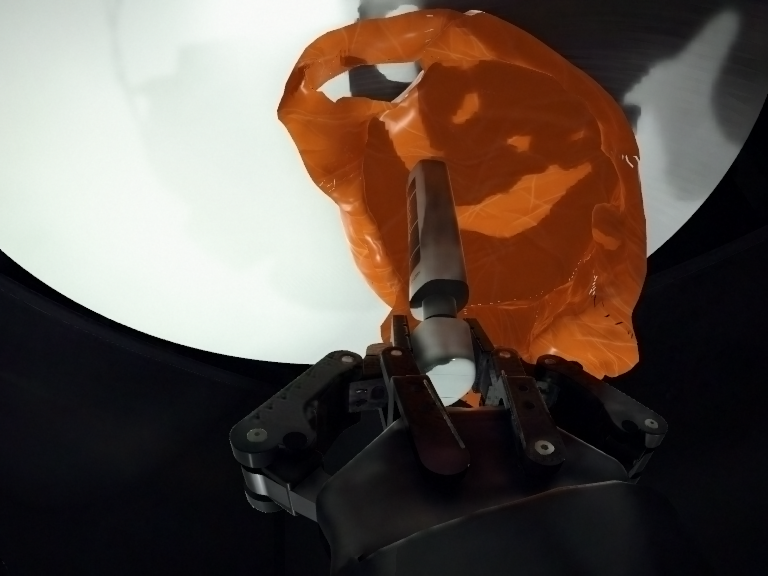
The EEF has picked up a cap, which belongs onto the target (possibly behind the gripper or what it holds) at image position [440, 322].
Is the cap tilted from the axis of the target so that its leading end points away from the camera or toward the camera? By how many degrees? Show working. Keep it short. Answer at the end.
Leading end at [436, 348]
20 mm back along its center line: [439, 384]
If it were straight, that would be at [438, 388]
The difference has a component of 2.6 px toward the camera
At about 0.57 px/mm, that's 2.6 / 0.57 = 4.6 mm
Its back end leans asin(4.6 / 20) = 13° that way, so its leading end points away from the camera
=> away, 13 degrees
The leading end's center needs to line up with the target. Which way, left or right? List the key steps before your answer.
Leading end at [436, 348], target at [440, 322]
Gap along the axis ≈ 17.4 mm
Pushed straight on, it lands at [434, 315]
Its miss has a component of 5.2 px left
Scale that way ≈ 1.96 px/mm
Offset = 5.2 / 1.96 = 2.7 mm
=> right
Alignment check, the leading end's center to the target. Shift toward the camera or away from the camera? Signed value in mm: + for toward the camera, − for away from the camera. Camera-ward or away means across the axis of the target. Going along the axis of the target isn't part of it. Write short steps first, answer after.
Leading end at [436, 348], target at [440, 322]
Gap along the axis ≈ 17.4 mm
Pushed straight on, it lands at [434, 315]
Its miss has a component of 7.1 px toward the camera
Scale that way ≈ 0.87 px/mm
Offset = 7.1 / 0.87 = 8.2 mm
=> -8.2
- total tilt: 13 degrees
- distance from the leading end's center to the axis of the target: 8.5 mm
